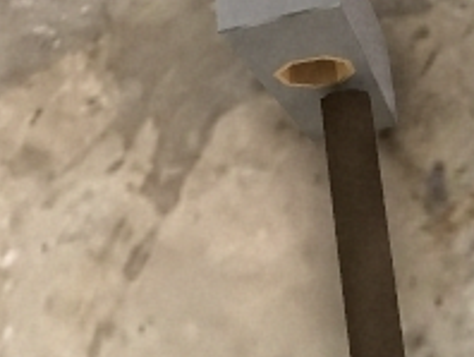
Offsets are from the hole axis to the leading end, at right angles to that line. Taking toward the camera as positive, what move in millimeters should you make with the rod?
9 mm

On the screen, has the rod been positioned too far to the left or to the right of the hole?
It has been positioned too far to the right.
